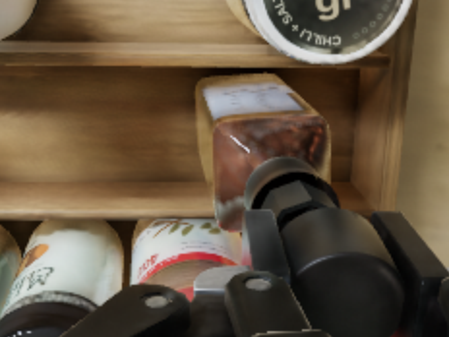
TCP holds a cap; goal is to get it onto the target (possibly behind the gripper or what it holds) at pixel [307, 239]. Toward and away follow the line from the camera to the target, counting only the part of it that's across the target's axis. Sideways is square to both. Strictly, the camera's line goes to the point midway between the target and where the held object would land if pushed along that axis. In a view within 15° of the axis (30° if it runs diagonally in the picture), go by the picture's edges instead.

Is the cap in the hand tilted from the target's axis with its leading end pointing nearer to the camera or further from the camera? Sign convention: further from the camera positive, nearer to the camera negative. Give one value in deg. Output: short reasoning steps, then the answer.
Leading end at (325, 256)
20 mm back along its center line: (343, 308)
If it were straight, that would be at (349, 296)
The difference has a component of 7.7 px further from the camera
At about 4.25 px/mm, that's 7.7 / 4.25 = 1.8 mm
Its rear end leans asin(1.8 / 20) = 5° that way, so its leading end points nearer to the camera
Final answer: -5
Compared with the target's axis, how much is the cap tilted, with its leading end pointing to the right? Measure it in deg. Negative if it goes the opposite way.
+7
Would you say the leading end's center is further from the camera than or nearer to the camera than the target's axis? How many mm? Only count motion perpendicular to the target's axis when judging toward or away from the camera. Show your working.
Leading end at (325, 256), target at (307, 239)
Gap along the axis ≈ 15.5 mm
Pushed straight on, it lands at (310, 231)
Its miss has a component of 5.3 px nearer to the camera
Scale that way ≈ 3.55 px/mm
Offset = 5.3 / 3.55 = 1.5 mm
Final answer: Nearer, 1.5 mm
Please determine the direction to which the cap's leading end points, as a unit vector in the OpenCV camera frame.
[0.00, -0.43, 0.90]
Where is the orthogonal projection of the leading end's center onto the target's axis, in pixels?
(321, 265)
